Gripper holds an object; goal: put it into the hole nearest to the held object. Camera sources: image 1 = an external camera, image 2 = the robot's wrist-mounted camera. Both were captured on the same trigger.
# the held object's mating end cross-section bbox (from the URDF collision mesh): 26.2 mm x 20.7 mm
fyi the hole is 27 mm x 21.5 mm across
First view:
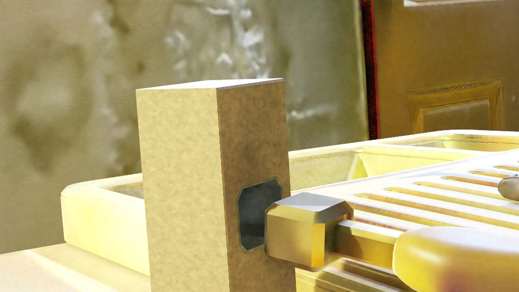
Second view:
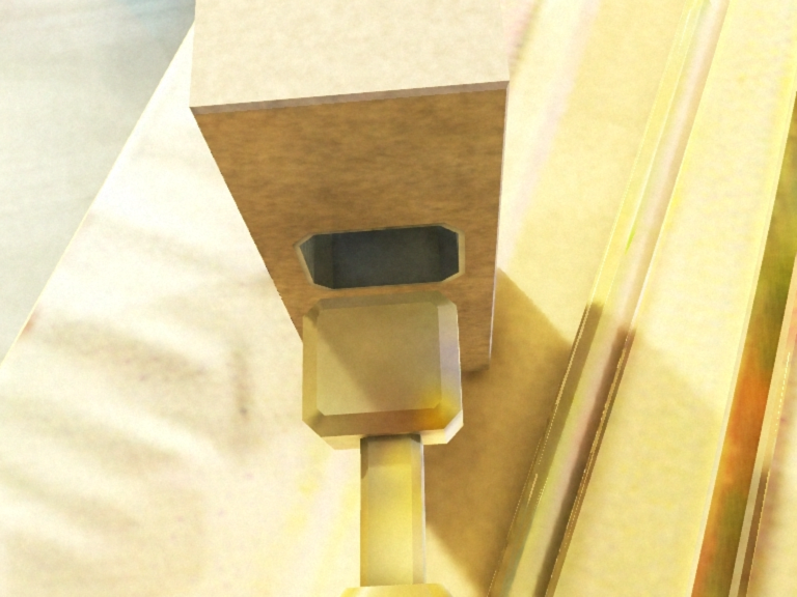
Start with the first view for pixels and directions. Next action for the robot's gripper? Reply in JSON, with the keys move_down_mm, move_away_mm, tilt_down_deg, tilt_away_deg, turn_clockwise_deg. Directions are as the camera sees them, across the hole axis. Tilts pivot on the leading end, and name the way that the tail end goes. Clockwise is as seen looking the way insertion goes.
{"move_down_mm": -3.1, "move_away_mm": -0.3, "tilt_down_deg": -6, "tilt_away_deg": -1, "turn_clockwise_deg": 1}
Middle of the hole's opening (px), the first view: (261, 214)
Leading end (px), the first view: (280, 224)
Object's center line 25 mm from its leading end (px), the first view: (344, 237)
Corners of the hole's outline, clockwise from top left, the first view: (237, 190), (280, 177), (283, 235), (241, 253)
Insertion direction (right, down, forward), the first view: [-0.83, -0.02, 0.55]
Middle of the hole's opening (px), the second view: (382, 259)
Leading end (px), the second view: (383, 307)
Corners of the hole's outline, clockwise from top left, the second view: (295, 236), (458, 224), (459, 280), (316, 290)
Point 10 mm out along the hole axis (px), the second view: (384, 311)
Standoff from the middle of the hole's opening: 7.8 mm
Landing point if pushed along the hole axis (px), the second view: (381, 267)
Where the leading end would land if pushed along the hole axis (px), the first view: (261, 222)

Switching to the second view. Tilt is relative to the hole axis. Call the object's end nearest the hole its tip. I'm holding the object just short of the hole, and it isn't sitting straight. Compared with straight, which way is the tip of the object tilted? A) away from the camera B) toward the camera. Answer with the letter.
B

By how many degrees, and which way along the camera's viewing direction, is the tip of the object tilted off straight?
6° toward the camera
